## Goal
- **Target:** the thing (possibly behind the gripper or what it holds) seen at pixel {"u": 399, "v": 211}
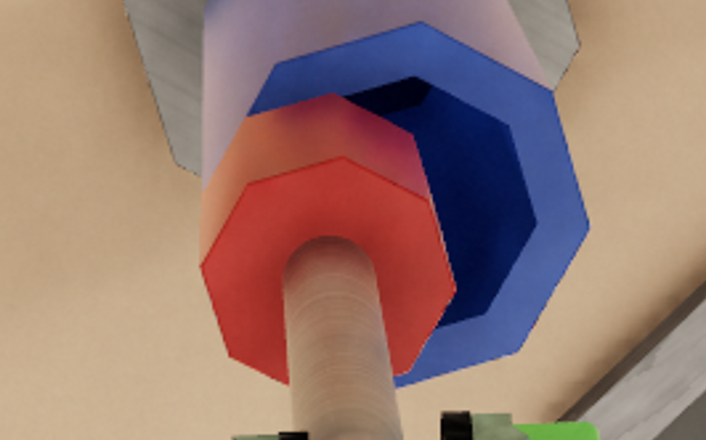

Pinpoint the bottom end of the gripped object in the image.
(319, 205)

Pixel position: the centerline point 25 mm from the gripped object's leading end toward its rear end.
(330, 295)

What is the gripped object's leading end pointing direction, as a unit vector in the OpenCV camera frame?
[-0.14, -0.25, 0.96]

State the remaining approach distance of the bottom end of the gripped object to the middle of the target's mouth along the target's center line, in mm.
1 mm

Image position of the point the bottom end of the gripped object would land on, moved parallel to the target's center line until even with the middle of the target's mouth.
(319, 202)

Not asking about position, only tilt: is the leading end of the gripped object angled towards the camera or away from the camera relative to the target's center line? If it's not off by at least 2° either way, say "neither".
neither

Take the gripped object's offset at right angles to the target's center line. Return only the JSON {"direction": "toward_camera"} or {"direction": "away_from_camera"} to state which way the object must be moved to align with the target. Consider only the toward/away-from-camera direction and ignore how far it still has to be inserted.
{"direction": "away_from_camera"}

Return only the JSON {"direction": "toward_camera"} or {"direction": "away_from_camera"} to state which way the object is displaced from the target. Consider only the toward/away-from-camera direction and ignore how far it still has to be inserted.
{"direction": "toward_camera"}

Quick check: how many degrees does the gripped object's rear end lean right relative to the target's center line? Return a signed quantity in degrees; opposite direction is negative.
-0.3

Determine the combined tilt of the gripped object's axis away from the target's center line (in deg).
0.5
